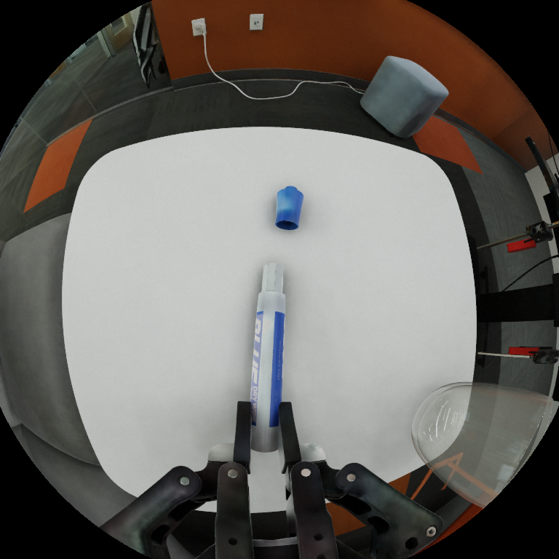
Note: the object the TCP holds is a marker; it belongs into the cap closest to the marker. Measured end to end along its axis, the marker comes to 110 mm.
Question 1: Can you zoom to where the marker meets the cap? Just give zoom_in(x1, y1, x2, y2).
zoom_in(200, 190, 340, 330)
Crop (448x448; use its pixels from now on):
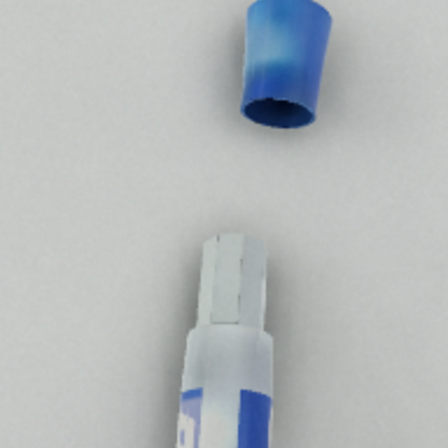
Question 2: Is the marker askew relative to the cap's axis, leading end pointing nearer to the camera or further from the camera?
Further
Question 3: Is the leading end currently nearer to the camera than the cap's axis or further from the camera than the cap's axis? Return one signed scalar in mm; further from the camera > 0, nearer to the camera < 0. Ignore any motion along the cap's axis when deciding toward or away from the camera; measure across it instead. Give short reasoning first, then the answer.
Leading end at (235, 247), cap at (278, 113)
Gap along the axis ≈ 28.4 mm
Pushed straight in, it lands at (253, 116)
Its miss has a component of 6.3 px further from the camera
Scale that way ≈ 1.88 px/mm
Offset = 6.3 / 1.88 = 3.4 mm
=> +3.4
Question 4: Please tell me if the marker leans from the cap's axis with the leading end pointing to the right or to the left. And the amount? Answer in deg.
Left, 3 degrees
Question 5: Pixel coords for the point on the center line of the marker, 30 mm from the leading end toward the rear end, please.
(226, 395)
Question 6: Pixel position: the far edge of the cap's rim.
(275, 126)
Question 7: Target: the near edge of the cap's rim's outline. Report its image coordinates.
(280, 99)
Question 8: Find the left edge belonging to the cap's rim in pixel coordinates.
(243, 109)
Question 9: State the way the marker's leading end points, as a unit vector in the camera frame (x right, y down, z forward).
[0.05, -0.92, 0.38]
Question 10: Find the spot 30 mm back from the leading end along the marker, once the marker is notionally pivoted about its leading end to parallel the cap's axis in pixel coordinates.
(217, 398)
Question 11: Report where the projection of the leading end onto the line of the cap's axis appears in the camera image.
(261, 247)
